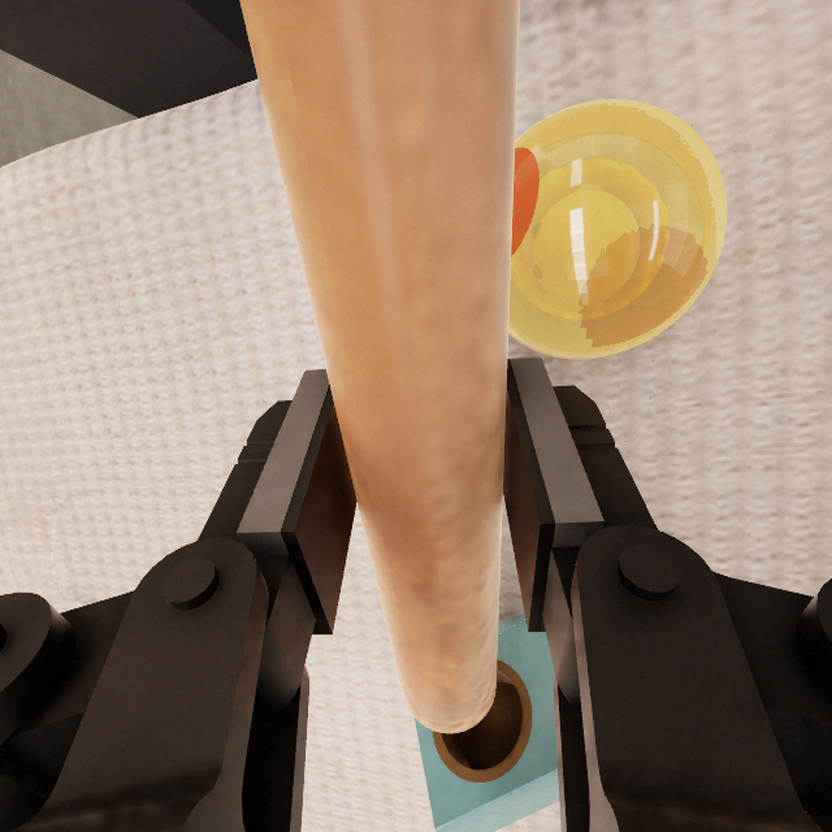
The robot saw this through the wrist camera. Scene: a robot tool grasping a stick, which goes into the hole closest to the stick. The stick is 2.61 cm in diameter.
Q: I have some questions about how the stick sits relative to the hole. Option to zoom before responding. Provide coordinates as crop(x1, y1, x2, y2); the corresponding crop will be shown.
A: crop(120, 392, 560, 832)
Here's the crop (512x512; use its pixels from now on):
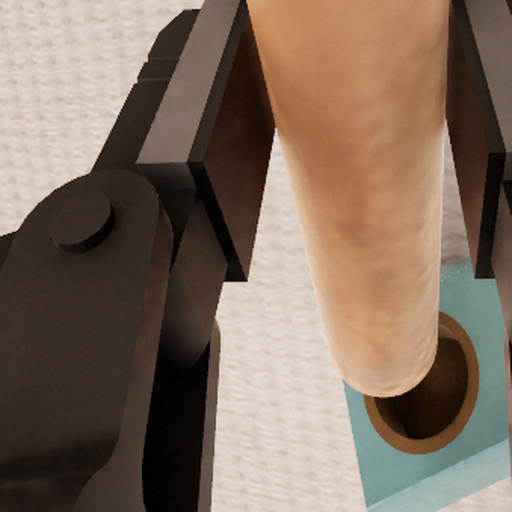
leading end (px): (381, 336)
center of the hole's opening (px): (418, 375)
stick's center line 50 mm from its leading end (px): (369, 212)
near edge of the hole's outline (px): (461, 408)
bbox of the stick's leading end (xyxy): [327, 283, 437, 399]
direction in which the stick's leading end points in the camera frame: [0.09, 0.79, 0.60]
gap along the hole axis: 19.7 mm
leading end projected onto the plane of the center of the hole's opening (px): (417, 364)

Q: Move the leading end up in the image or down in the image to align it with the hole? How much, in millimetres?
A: down, 2.0 mm

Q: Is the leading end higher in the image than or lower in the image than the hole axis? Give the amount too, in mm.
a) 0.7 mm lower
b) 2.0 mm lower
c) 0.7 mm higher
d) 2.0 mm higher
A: d

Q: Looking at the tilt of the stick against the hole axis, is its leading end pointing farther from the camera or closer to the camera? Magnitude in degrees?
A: farther, 19°

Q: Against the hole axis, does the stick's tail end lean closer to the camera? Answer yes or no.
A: yes

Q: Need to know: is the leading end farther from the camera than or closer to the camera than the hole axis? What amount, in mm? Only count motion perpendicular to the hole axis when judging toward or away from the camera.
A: farther, 1.6 mm

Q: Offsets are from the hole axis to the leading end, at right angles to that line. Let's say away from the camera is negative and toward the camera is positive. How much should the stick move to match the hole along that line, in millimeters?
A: +1.6 mm

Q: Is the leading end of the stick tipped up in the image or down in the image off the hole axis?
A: down

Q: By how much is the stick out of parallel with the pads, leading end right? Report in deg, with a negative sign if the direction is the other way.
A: 0
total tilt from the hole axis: 26°
